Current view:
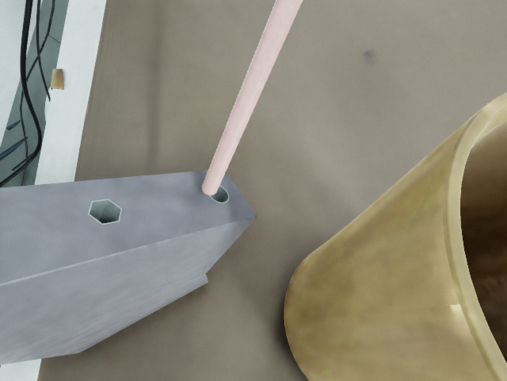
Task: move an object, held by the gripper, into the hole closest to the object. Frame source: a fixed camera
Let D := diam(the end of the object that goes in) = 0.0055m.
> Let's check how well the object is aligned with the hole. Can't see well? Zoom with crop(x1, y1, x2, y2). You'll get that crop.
crop(160, 120, 260, 220)
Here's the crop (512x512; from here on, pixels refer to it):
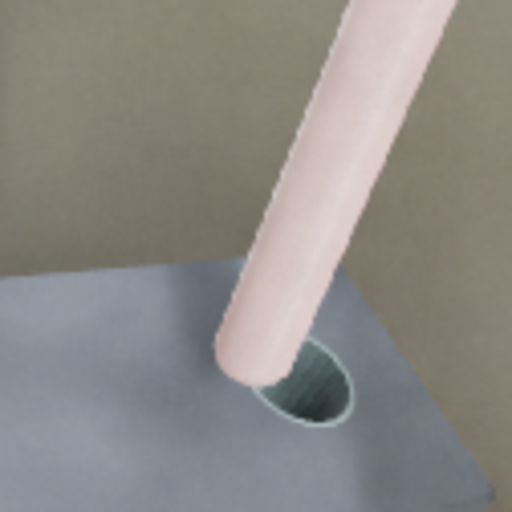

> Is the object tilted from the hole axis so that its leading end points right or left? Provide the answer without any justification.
right

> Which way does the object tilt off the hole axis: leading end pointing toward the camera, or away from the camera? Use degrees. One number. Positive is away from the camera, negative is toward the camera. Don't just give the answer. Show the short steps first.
If it were straight, the object would be seen about 51° from end-on
It's seen about 55° from end-on
Its back end leans 55 - 51 = 4° away from the camera, so its leading end points toward the camera
Answer: -4

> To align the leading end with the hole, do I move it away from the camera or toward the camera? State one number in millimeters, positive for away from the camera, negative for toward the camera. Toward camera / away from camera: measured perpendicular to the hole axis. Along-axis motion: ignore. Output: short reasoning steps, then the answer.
Leading end at [245, 370], hole at [298, 375]
Gap along the axis ≈ 3.8 mm
Pushed straight in, it lands at [220, 406]
Its miss has a component of 70.1 px toward the camera
Scale that way ≈ 9.34 px/mm
Offset = 70.1 / 9.34 = 7.5 mm
Answer: 7.5
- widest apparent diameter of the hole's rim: 118 px
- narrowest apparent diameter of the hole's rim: 73 px
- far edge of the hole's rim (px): [318, 346]
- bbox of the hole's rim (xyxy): [244, 330, 350, 422]
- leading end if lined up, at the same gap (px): [323, 341]
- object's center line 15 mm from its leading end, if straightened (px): [357, 212]
